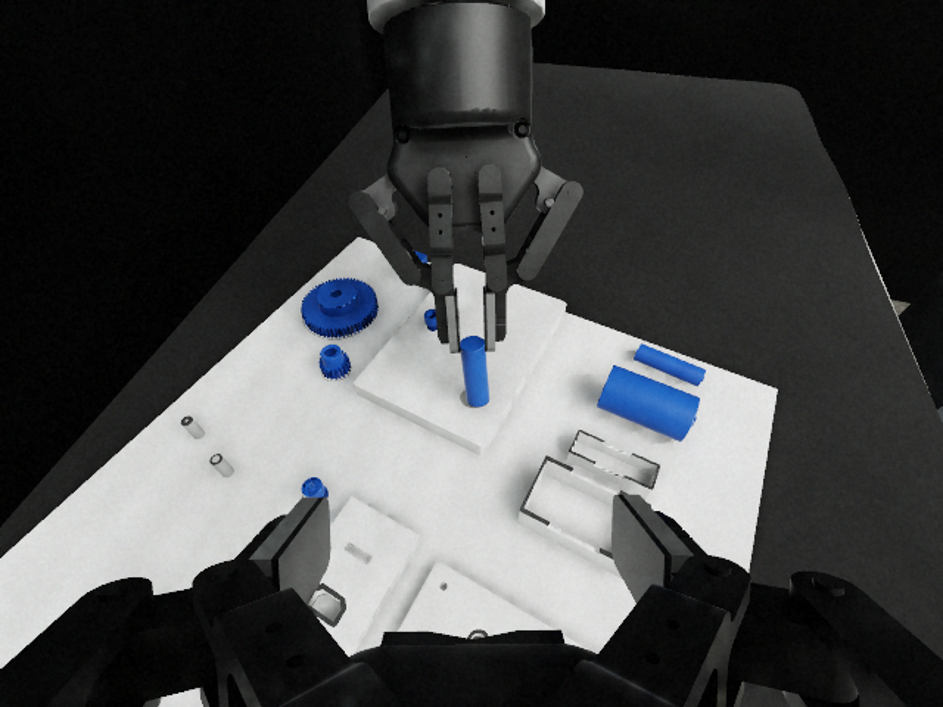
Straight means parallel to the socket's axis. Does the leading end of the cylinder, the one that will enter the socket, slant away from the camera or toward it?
toward
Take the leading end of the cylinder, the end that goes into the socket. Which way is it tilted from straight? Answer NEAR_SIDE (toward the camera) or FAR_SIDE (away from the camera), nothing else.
NEAR_SIDE
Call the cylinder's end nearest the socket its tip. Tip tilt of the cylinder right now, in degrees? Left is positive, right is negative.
-5.0°
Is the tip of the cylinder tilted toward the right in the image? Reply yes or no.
yes
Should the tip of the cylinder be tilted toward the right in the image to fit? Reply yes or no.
no
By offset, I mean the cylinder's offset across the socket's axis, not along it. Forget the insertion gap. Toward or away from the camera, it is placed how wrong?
Too much toward the camera
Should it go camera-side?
No.
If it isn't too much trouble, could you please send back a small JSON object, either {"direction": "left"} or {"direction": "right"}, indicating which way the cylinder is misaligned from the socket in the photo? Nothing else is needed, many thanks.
{"direction": "right"}
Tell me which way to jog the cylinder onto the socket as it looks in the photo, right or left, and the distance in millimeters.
Left, 4.0 millimeters
